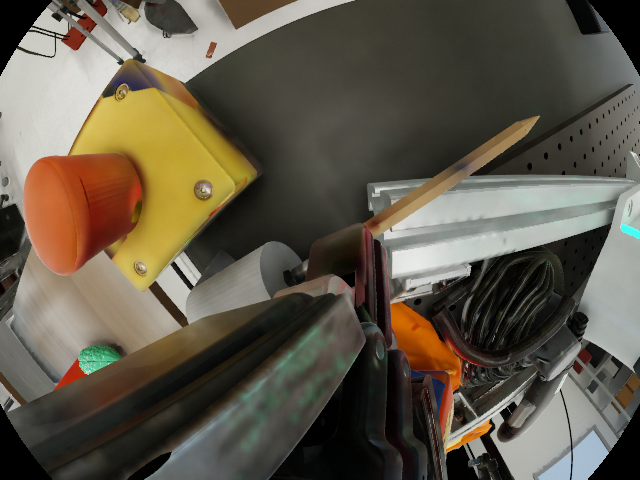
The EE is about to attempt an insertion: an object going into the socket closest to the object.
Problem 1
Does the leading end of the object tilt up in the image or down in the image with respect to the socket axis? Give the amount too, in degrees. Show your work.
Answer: Leading end at (295, 277)
50 mm back along its center line: (408, 205)
If it were straight, that would be at (417, 217)
The difference has a component of 15.0 px up in the image
At about 2.95 px/mm, that's 15.0 / 2.95 = 5.1 mm
Its back end leans asin(5.1 / 50) = 6° that way, so its leading end points down in the image
Answer: 6° down

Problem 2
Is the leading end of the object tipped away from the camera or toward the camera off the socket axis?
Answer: Toward

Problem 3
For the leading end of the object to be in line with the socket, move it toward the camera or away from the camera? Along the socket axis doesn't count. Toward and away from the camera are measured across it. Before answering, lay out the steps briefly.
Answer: Leading end at (295, 277), socket at (289, 279)
Gap along the axis ≈ 1.5 mm
Pushed straight in, it lands at (292, 278)
Its miss has a component of 2.6 px away from the camera
Scale that way ≈ 1.36 px/mm
Offset = 2.6 / 1.36 = 1.9 mm
Answer: Toward
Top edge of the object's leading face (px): (290, 269)
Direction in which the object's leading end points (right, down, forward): [-0.81, 0.53, 0.23]
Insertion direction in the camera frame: [-0.82, 0.44, 0.37]
